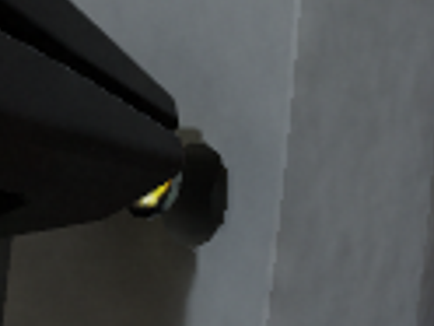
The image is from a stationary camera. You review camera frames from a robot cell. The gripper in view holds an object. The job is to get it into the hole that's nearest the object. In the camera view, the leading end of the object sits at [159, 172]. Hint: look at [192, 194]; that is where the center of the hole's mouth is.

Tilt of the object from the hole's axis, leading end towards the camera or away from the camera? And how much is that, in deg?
Towards, 1°
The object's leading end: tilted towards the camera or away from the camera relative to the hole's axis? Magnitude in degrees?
Towards, 1°
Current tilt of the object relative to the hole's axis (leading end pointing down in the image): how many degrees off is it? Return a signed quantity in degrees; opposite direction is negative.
-1
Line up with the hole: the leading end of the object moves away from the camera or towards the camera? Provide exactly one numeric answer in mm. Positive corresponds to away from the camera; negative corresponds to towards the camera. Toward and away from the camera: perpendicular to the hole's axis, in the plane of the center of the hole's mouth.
-3.5
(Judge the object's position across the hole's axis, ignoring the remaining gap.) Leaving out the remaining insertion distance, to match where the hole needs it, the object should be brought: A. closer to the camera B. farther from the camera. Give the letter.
A
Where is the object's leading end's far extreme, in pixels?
[132, 169]
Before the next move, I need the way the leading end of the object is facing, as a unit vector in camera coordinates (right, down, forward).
[0.81, 0.16, 0.56]
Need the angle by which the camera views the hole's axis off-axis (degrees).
49°
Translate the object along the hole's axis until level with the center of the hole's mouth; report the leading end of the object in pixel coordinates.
[173, 173]
